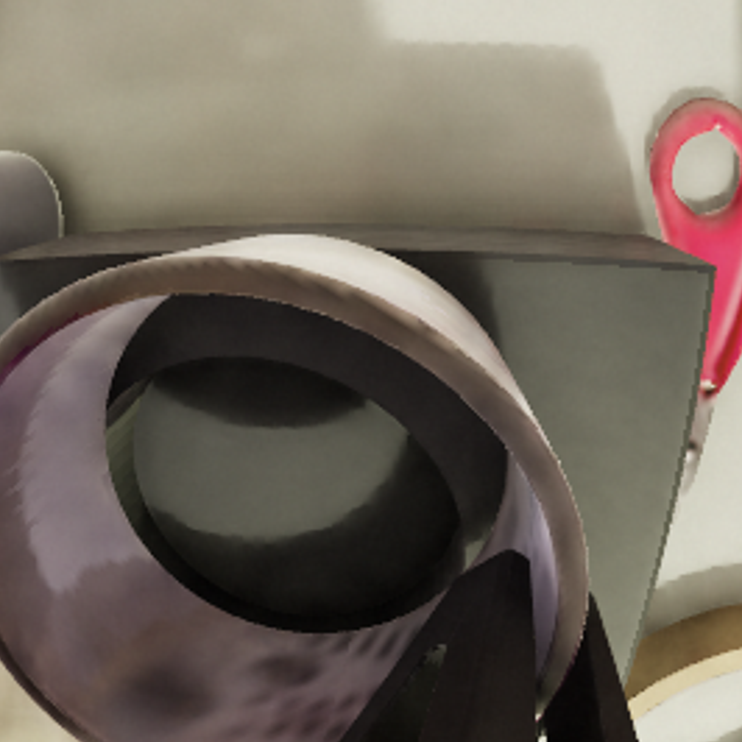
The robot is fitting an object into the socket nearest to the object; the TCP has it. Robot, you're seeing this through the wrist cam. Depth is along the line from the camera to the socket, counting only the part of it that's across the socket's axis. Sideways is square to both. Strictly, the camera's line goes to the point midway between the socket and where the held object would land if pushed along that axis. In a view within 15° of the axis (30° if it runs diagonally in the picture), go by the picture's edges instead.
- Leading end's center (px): (295, 467)
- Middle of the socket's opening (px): (259, 550)
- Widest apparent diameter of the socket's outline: 399 px
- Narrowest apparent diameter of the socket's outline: 310 px
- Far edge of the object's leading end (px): (225, 624)
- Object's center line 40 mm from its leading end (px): (239, 607)
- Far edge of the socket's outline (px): (208, 665)
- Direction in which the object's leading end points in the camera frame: [-0.01, -0.28, 0.96]
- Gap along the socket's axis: 4.5 mm
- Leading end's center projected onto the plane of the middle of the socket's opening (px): (301, 456)
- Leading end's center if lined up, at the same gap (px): (253, 563)
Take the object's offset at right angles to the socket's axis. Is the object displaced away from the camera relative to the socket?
No
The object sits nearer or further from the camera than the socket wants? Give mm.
Nearer, 24.2 mm.
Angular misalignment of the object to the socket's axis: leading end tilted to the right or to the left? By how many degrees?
Left, 1.2°
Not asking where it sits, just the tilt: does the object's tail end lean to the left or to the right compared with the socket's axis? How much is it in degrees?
Right, 1.2°
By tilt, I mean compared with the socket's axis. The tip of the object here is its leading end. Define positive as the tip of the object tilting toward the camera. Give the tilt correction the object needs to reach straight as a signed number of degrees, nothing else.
5.2
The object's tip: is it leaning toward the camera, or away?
away
